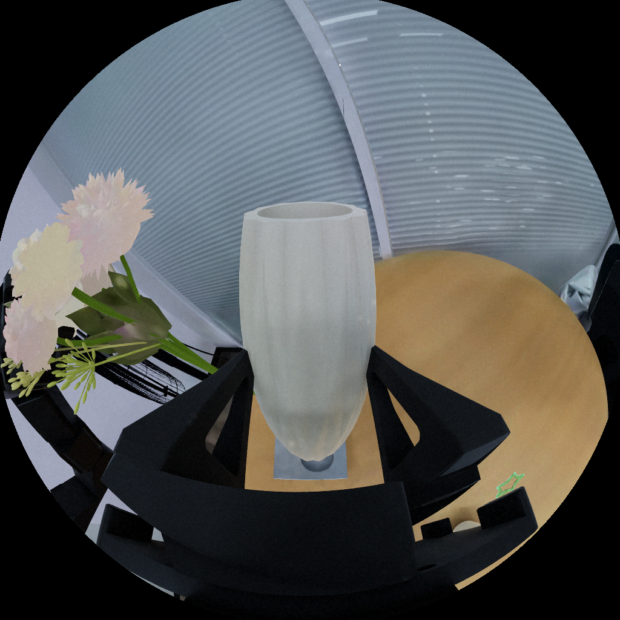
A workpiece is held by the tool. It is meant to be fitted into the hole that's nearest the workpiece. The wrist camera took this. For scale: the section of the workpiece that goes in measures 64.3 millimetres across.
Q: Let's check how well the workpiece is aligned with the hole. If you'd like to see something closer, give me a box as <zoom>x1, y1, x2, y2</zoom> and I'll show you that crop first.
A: <zoom>130, 150, 450, 470</zoom>
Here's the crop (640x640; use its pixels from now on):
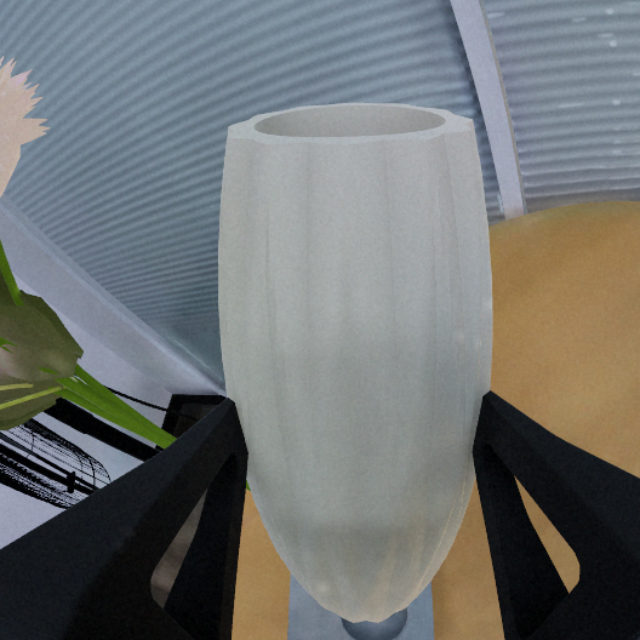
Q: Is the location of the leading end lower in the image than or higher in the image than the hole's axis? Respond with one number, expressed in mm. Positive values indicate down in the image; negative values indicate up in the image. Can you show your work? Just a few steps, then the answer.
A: Leading end at (365, 580), hole at (374, 610)
Gap along the axis ≈ 177.8 mm
Pushed straight in, it lands at (369, 610)
Its miss has a component of 0.4 px down in the image
Scale that way ≈ 1.03 px/mm
Offset = 0.4 / 1.03 = 0.4 mm
So: 0.4
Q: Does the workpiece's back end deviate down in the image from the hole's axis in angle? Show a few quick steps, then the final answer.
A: Leading end at (365, 580)
50 mm back along its center line: (364, 542)
If it were straight, that would be at (363, 562)
The difference has a component of 20.3 px up in the image
At about 2.16 px/mm, that's 20.3 / 2.16 = 9.4 mm
Its back end leans asin(9.4 / 50) = 11° that way, so its leading end points down in the image
So: no
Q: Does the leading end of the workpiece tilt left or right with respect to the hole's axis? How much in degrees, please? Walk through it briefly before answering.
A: Leading end at (365, 580)
50 mm back along its center line: (364, 542)
If it were straight, that would be at (363, 562)
The difference has a component of 0.7 px right
At about 2.32 px/mm, that's 0.7 / 2.32 = 0.3 mm
Its back end leans asin(0.3 / 50) = 0° that way
So: 0 degrees
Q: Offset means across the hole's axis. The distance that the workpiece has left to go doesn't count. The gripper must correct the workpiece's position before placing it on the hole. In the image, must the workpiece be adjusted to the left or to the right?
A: To the right
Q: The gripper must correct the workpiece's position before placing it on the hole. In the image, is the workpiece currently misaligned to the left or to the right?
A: To the left
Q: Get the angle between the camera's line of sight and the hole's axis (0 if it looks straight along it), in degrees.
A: 5 degrees
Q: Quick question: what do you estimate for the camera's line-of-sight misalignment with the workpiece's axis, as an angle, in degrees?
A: 20 degrees
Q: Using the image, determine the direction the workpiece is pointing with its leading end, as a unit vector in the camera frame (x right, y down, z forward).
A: [0.02, 0.81, 0.58]
